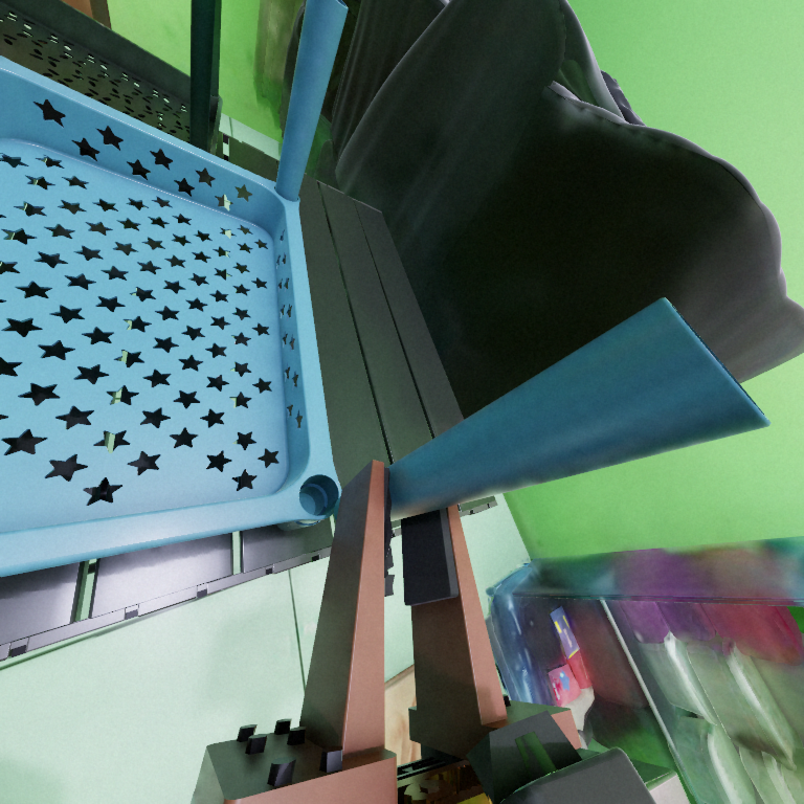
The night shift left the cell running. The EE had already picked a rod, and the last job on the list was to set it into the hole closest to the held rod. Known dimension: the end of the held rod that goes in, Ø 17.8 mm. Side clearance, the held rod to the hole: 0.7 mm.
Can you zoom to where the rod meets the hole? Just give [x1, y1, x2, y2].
[280, 420, 450, 590]
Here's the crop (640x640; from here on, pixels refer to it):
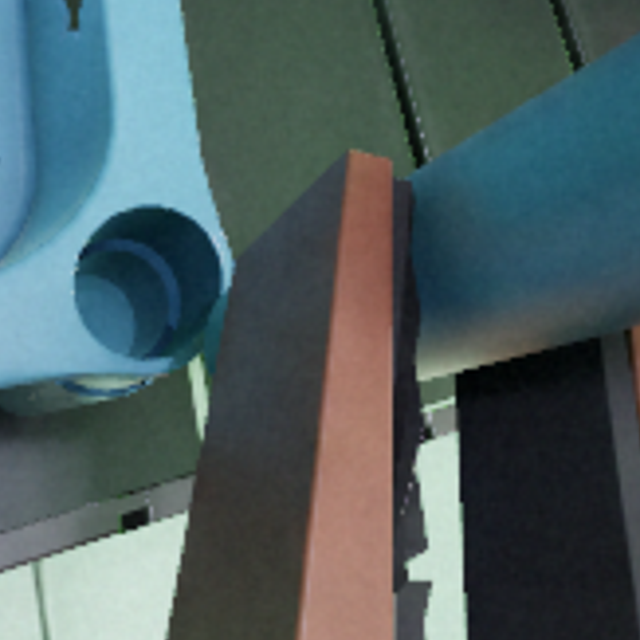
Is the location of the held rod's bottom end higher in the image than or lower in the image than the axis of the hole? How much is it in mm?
Lower, 14.4 mm
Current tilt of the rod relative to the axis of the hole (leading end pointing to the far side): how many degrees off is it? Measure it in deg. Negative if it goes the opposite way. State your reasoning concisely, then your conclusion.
If it were straight, the rod would be seen about 24° from end-on
It's seen about 24° from end-on
Its rear end leans 24 - 24 = 0°
=> 0
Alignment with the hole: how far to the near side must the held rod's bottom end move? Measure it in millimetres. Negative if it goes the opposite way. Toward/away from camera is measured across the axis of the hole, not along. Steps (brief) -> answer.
Leading end at [265, 344], hole at [151, 279]
Gap along the axis ≈ 4.8 mm
Pushed straight in, it lands at [251, 350]
Its miss has a component of 60.2 px to the far side
Scale that way ≈ 7.59 px/mm
Offset = 60.2 / 7.59 = 7.9 mm
=> 7.9
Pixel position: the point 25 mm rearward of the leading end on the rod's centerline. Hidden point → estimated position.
[354, 306]
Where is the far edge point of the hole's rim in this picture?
[215, 245]
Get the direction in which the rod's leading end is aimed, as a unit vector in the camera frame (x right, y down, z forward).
[-0.53, 0.46, 0.71]
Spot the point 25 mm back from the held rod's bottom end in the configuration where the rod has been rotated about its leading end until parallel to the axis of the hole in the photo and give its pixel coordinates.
[352, 304]
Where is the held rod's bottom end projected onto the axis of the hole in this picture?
[163, 271]
